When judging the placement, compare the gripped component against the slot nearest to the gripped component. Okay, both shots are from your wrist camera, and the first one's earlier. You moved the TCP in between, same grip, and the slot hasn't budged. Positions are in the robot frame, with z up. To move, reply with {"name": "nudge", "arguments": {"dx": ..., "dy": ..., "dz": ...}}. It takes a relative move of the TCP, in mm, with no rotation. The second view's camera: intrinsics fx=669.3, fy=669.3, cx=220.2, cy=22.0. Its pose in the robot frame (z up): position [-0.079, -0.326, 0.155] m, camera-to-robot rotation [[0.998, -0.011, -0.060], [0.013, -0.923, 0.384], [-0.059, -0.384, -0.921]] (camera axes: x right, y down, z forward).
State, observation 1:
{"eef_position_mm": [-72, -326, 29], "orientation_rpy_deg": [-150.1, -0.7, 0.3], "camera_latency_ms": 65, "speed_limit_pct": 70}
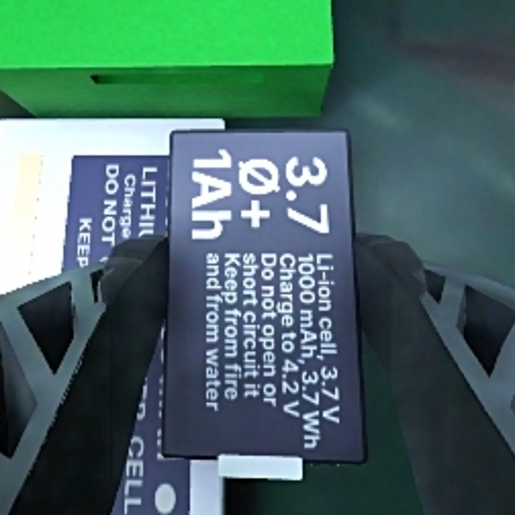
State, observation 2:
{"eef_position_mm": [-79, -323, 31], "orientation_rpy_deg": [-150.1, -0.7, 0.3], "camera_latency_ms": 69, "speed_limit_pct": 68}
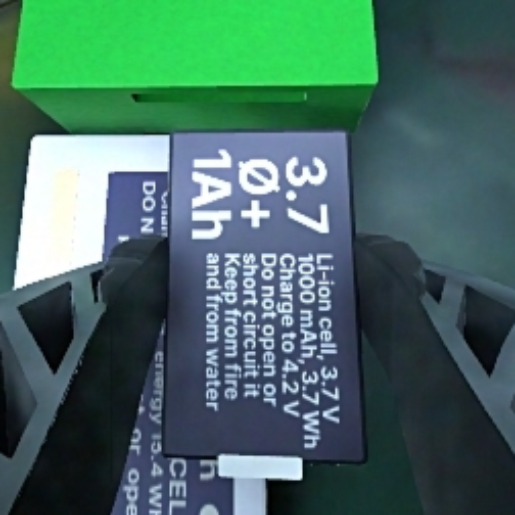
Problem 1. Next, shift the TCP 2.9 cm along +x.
{"name": "nudge", "arguments": {"dx": 29, "dy": 0, "dz": 0}}
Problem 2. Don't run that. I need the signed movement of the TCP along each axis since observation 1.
[-7, 3, 2]
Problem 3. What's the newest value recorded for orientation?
[-150.1, -0.7, 0.3]
